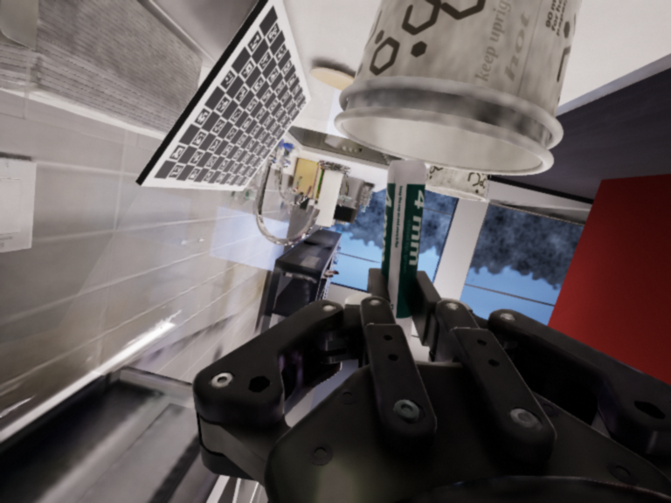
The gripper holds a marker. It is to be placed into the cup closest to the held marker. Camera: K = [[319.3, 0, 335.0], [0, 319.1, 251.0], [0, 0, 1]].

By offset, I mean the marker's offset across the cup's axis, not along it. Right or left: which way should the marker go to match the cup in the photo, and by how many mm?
Right, 9.5 mm
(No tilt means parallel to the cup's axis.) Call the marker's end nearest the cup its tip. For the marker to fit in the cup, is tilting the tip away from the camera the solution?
Yes
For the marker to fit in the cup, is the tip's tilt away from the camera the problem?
No
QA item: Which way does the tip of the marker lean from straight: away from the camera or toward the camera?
The tip leans 5.4° toward the camera.
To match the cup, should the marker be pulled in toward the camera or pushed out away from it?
Pulled in
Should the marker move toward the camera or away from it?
toward
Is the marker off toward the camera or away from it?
away
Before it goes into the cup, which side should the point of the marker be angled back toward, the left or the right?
It should be angled back toward the right.
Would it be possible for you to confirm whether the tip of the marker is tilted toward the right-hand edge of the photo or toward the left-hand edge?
It is tilted toward the left-hand edge.
